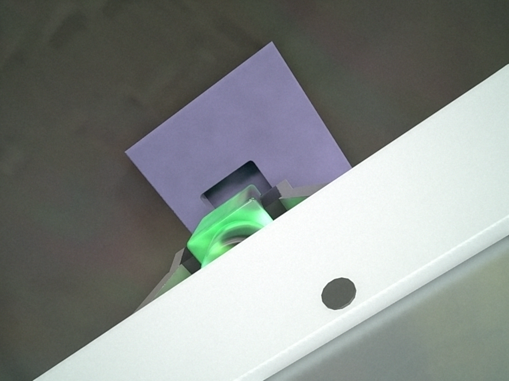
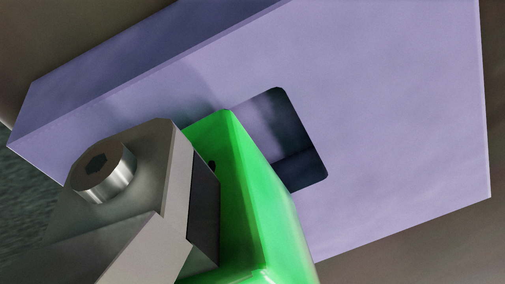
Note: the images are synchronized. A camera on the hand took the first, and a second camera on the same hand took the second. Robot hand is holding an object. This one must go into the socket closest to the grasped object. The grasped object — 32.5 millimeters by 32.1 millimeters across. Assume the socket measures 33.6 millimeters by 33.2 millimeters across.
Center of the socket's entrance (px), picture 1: (244, 203)
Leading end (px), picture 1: (245, 226)
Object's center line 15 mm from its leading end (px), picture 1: (245, 236)
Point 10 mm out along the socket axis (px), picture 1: (244, 208)
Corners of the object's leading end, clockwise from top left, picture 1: (200, 219), (252, 181), (290, 232), (239, 267)
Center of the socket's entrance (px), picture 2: (242, 165)
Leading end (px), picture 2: (198, 187)
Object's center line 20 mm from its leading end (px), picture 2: (208, 268)
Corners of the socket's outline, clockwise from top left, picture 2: (137, 152), (280, 83), (331, 176), (214, 225)
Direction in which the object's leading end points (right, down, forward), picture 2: [-0.18, -0.65, 0.74]
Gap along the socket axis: 5.9 mm
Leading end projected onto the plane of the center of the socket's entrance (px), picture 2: (197, 167)
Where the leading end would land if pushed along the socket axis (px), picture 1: (245, 222)
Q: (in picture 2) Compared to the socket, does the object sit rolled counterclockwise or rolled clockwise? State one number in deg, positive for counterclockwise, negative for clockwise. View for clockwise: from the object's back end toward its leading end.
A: 1
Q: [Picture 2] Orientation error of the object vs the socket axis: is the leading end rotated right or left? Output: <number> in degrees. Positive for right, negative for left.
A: -2
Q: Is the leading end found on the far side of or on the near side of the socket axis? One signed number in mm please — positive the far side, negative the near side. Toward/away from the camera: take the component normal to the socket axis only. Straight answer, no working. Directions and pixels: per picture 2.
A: -1.6
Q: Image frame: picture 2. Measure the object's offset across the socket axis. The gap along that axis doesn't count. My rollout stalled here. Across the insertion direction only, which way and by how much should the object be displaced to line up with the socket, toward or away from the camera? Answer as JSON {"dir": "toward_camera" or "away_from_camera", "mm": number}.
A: {"dir": "away_from_camera", "mm": 1.6}
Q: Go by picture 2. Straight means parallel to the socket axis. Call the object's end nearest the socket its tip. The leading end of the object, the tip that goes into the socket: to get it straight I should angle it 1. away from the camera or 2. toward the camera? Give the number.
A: 2
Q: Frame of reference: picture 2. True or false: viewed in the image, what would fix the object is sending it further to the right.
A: True
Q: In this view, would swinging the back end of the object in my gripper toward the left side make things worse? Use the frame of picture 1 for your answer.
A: Yes
